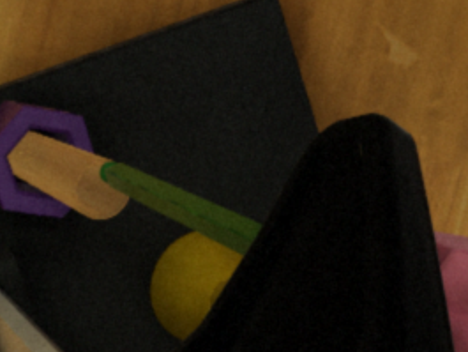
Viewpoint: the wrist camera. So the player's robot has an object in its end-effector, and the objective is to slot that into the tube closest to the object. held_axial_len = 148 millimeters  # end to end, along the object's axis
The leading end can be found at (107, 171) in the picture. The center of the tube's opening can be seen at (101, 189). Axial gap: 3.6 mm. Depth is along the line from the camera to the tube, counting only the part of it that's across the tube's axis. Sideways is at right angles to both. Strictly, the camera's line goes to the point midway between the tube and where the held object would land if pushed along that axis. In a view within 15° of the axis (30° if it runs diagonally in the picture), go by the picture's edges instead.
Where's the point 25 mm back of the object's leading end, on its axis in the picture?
(143, 188)
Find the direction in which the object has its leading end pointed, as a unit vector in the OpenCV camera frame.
[-0.37, -0.04, 0.93]
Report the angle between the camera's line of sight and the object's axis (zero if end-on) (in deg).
17
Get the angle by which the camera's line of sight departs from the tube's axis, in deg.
17
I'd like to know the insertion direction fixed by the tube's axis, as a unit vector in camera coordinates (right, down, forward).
[-0.38, -0.02, 0.92]
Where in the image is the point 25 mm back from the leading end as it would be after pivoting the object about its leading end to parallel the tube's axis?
(144, 185)
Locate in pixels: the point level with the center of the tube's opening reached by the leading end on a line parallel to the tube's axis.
(103, 169)
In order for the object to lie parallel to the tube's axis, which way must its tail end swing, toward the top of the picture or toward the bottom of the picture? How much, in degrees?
1 degree up
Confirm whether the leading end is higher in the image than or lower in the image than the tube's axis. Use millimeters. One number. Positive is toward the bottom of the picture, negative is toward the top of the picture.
-3.9
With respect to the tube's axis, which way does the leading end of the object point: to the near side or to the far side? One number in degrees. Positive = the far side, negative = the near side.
0
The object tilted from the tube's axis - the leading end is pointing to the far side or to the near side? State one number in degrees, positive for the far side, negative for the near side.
0
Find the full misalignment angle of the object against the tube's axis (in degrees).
1
